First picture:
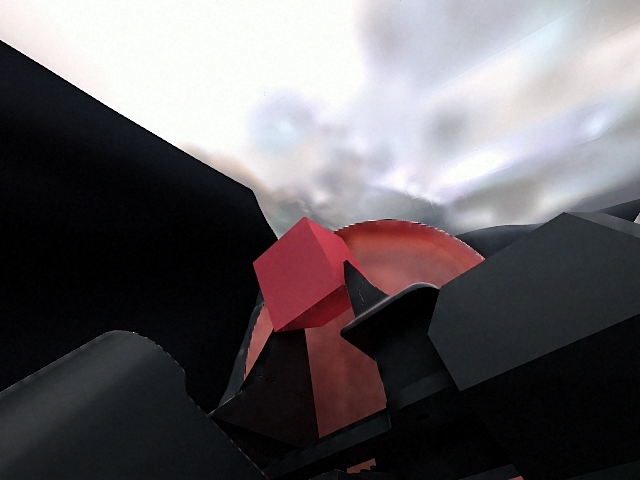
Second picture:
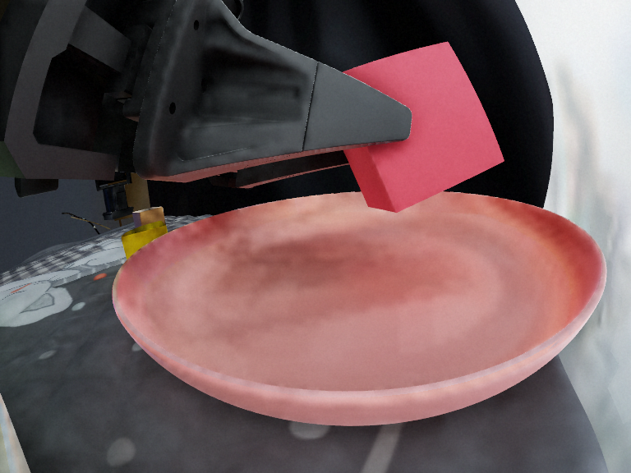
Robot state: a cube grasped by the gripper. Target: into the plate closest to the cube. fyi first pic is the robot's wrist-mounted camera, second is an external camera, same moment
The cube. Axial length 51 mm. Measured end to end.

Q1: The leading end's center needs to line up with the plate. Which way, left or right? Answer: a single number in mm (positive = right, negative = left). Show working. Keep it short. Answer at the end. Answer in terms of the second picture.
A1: Leading end at (429, 186), plate at (356, 218)
Gap along the axis ≈ 12.7 mm
Pushed straight in, it lands at (430, 215)
Its miss has a component of 74.0 px right
Scale that way ≈ 2.26 px/mm
Offset = 74.0 / 2.26 = 32.7 mm
Answer: -32.7

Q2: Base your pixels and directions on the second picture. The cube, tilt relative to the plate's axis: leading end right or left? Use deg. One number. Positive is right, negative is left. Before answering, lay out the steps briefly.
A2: Leading end at (429, 186)
50 mm back along its center line: (380, 82)
If it were straight, that would be at (419, 72)
The difference has a component of 40.5 px left
At about 2.31 px/mm, that's 40.5 / 2.31 = 17.5 mm
Its tail end leans asin(17.5 / 50) = 20° that way, so its leading end points right
Answer: 20

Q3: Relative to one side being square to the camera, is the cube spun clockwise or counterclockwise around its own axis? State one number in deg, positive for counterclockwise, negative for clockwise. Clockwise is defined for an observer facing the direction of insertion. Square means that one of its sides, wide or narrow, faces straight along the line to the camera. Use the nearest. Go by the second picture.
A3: 22

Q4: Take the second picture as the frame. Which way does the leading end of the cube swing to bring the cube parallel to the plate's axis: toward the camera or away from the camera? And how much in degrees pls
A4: away, 1°
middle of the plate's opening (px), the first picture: (344, 328)
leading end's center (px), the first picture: (332, 280)
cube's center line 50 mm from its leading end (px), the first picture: (291, 272)
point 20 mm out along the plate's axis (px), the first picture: (330, 318)
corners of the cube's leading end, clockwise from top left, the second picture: (367, 207), (448, 170), (505, 161), (396, 214)
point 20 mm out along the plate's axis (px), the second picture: (353, 173)
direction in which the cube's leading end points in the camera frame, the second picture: [0.42, 0.90, 0.13]
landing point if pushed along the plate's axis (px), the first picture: (340, 287)

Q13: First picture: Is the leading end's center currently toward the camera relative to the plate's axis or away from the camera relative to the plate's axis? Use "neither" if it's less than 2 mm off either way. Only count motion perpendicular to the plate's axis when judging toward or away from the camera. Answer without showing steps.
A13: away

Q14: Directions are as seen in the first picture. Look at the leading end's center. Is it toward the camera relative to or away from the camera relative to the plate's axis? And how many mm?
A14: away, 24.1 mm
